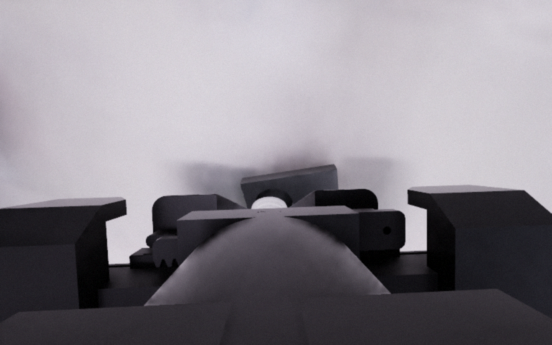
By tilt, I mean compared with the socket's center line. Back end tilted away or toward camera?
away
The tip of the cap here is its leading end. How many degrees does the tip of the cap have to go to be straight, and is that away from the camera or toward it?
14°, away from the camera
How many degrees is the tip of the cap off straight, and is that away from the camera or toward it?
14°, toward the camera
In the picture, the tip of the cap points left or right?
left
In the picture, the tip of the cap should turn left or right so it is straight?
right
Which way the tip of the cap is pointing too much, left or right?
It points too much to the left.
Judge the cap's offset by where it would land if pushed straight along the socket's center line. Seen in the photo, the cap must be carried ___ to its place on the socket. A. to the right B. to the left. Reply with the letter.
A
